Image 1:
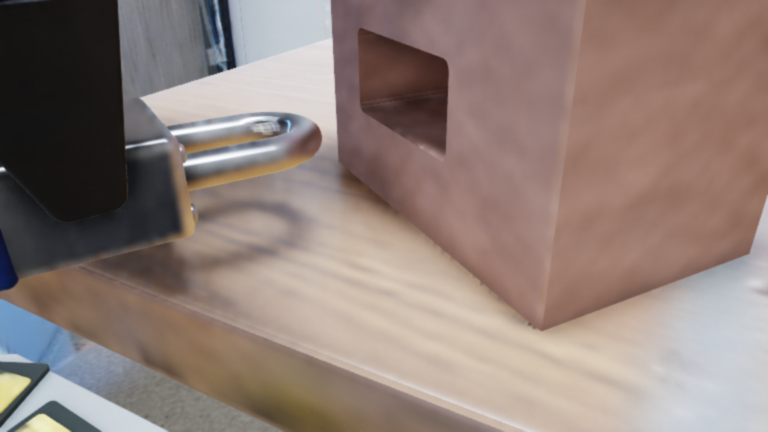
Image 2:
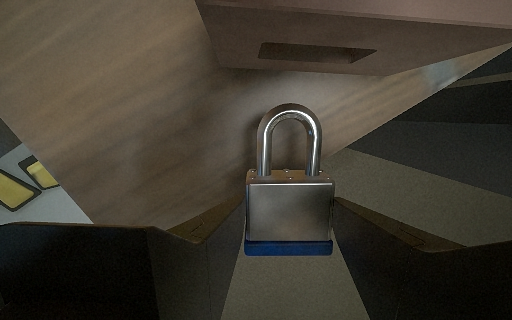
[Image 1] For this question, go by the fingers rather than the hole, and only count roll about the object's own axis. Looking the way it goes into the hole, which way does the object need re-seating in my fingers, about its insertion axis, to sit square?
Counterclockwise
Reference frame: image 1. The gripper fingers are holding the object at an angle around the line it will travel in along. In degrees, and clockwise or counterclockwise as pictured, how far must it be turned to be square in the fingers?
4 degrees, counterclockwise
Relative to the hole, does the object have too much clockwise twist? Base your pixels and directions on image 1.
No.
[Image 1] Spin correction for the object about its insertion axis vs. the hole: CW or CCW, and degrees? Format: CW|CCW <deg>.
CW 4
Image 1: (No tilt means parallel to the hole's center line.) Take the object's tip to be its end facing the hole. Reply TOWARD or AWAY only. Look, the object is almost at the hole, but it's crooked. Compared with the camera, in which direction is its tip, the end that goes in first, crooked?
AWAY
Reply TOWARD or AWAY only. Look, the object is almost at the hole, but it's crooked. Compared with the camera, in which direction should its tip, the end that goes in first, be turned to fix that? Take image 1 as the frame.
TOWARD
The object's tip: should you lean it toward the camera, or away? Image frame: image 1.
toward
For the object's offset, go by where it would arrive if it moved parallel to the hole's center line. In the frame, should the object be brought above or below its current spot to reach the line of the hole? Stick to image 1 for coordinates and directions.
Above
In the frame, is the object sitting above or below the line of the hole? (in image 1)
Below
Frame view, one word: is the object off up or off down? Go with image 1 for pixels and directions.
down
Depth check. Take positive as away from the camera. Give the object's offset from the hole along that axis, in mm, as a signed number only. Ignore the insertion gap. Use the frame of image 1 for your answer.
+8
